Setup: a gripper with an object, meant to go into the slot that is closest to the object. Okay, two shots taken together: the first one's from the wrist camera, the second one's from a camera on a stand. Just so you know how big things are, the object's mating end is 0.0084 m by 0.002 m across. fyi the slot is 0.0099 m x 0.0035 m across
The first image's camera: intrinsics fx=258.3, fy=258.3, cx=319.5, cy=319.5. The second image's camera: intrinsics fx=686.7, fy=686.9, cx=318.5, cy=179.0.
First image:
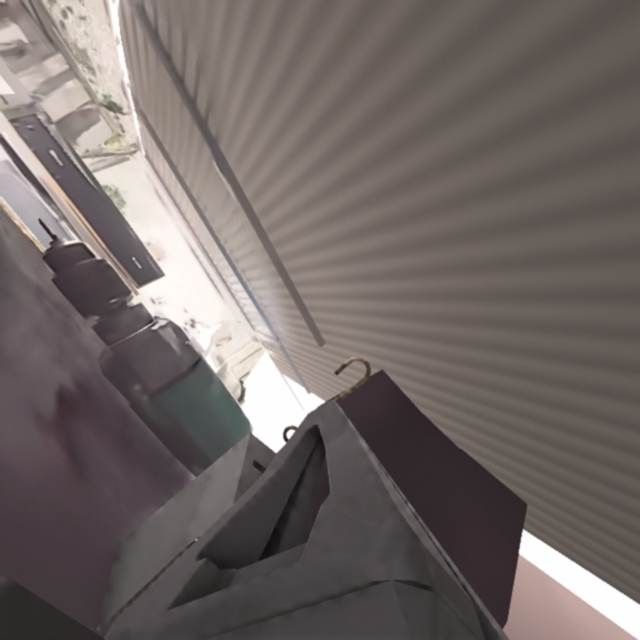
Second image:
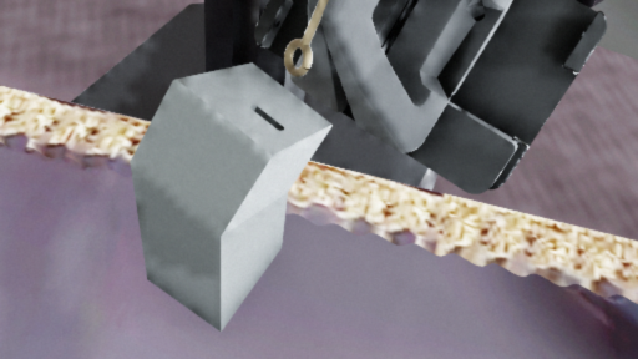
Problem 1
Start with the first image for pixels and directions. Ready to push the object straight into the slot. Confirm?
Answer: No. Tilt the object's back end 8° toward the camera, pivoting on its leading end. Twist it 25° counterclockwise, as seen from its back end. Shift the object 3 mm down in the image and 3 mm toward the camera. Then guide it straight in.
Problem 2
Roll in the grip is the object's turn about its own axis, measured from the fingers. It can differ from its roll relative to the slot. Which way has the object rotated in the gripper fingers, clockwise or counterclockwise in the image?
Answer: Clockwise
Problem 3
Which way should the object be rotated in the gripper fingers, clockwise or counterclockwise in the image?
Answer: Counterclockwise
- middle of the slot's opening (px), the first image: [261, 468]
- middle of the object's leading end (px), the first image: [284, 441]
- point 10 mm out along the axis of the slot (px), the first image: [278, 454]
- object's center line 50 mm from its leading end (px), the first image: [372, 369]
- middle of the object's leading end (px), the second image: [290, 73]
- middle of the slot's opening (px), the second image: [267, 117]
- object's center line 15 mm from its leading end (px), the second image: [318, 14]
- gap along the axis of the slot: 14 mm
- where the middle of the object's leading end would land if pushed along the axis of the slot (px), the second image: [260, 122]
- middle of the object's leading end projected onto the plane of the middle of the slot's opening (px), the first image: [261, 459]
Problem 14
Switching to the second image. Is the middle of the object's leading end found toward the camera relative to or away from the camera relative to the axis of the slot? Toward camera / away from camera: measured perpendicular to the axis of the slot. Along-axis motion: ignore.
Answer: toward
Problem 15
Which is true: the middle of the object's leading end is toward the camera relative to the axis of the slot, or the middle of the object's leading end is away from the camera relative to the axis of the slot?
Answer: toward
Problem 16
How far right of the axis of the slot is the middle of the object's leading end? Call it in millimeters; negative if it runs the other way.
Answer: -1
